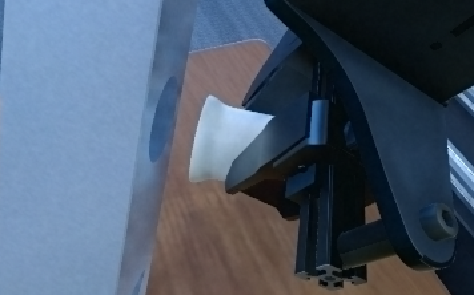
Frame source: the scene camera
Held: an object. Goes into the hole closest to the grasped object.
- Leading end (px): (200, 138)
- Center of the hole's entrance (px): (164, 119)
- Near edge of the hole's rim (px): (154, 116)
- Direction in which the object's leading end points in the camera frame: [-0.98, -0.20, 0.02]
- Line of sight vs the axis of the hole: 78 deg
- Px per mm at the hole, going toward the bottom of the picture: 2.9
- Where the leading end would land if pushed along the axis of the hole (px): (159, 128)
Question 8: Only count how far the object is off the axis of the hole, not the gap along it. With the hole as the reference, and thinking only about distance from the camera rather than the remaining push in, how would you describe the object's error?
Closer to the camera than the target
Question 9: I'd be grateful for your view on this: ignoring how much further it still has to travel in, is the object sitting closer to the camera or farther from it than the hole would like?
closer
